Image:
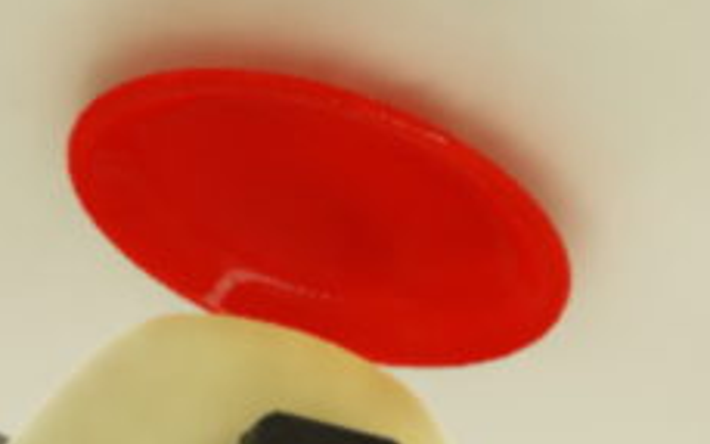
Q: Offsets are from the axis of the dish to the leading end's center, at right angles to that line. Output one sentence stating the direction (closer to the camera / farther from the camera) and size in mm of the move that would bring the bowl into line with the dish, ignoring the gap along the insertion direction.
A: Move it 3.8 mm farther from the camera.
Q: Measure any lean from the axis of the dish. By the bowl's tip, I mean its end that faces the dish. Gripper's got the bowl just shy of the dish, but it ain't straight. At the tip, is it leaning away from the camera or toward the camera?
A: Toward
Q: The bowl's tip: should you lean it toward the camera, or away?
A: away
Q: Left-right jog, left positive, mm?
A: 4.9 mm
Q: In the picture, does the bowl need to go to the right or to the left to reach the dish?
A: It needs to go to the left.
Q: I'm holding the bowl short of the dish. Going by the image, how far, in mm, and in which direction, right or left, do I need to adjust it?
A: 4.9 mm, left
